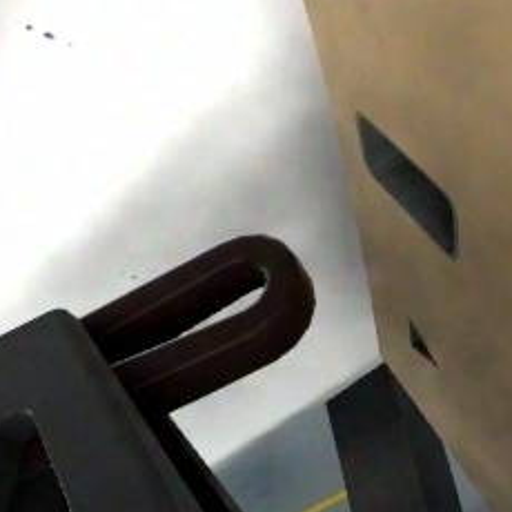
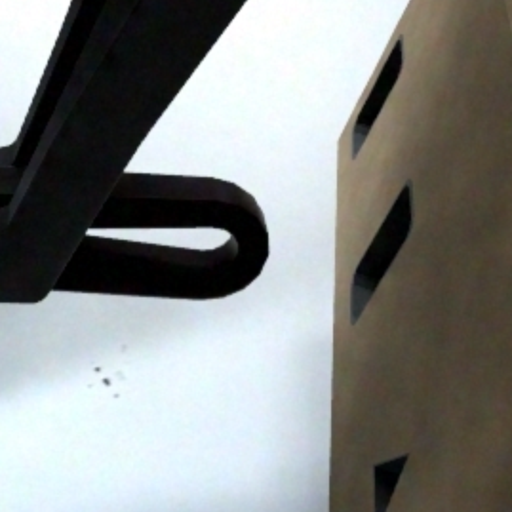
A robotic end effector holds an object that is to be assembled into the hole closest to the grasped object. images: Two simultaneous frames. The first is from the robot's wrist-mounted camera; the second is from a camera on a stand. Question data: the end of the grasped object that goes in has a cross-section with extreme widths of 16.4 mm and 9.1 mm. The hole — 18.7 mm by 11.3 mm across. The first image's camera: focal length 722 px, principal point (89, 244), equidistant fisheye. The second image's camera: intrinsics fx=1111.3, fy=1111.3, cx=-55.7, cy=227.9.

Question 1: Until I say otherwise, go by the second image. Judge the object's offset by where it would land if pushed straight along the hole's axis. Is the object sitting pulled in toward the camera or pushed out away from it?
Pulled in toward the camera, 3 mm.
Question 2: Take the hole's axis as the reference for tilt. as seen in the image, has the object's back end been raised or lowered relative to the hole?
it's been lowered.
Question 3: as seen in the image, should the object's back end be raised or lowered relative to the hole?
it should be raised.
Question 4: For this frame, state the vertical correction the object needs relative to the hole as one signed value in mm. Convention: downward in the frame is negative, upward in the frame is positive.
+3 mm
